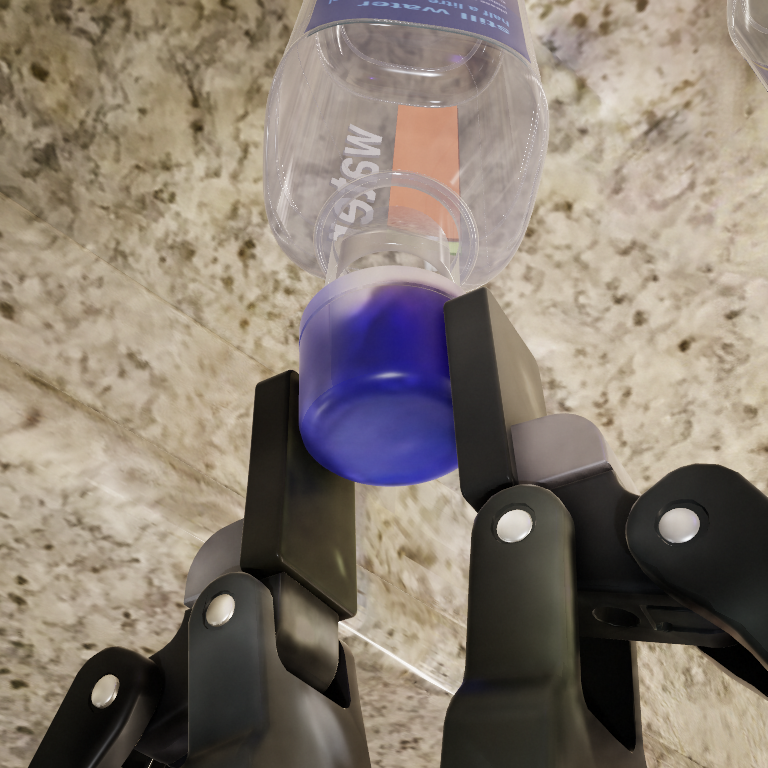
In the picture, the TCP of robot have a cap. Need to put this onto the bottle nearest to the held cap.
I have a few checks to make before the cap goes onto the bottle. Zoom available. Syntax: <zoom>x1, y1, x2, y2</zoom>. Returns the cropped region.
<zoom>220, 150, 640, 570</zoom>
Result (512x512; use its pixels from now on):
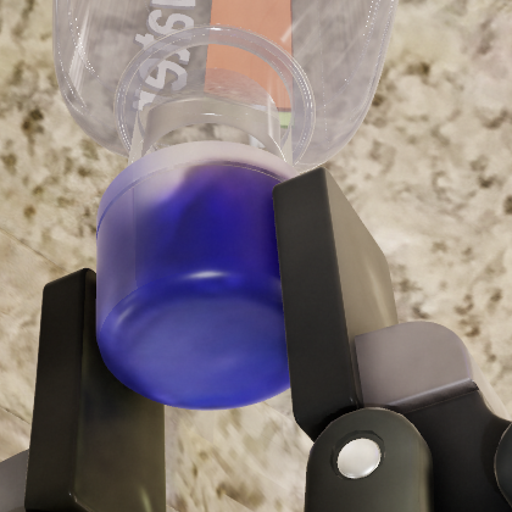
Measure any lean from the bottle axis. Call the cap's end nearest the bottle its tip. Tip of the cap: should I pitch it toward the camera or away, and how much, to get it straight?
Away, 9°
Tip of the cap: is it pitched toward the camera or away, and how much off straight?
Toward, 9°
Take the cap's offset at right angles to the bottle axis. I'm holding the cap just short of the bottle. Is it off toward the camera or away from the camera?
It's off toward the camera.
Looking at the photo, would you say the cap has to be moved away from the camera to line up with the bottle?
Yes
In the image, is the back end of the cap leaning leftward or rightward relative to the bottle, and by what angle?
Rightward, 6°
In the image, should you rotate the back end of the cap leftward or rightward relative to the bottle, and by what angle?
Leftward, 6°
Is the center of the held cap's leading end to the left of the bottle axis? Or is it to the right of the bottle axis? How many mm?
0 mm
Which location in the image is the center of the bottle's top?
(209, 184)
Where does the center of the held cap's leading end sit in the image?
(206, 221)
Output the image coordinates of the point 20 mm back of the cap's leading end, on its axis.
(213, 333)
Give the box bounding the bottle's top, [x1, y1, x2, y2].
[127, 112, 291, 248]
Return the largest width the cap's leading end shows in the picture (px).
219 px
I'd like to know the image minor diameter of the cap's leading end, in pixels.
152 px
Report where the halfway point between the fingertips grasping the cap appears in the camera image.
(216, 266)
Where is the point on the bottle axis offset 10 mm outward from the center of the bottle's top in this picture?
(205, 224)
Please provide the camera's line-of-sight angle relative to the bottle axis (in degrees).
35°
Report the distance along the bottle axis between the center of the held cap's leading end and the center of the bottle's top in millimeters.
13 mm
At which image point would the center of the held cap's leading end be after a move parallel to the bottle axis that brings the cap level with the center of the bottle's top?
(210, 168)
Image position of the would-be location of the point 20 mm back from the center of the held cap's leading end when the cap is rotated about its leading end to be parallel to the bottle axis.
(199, 317)
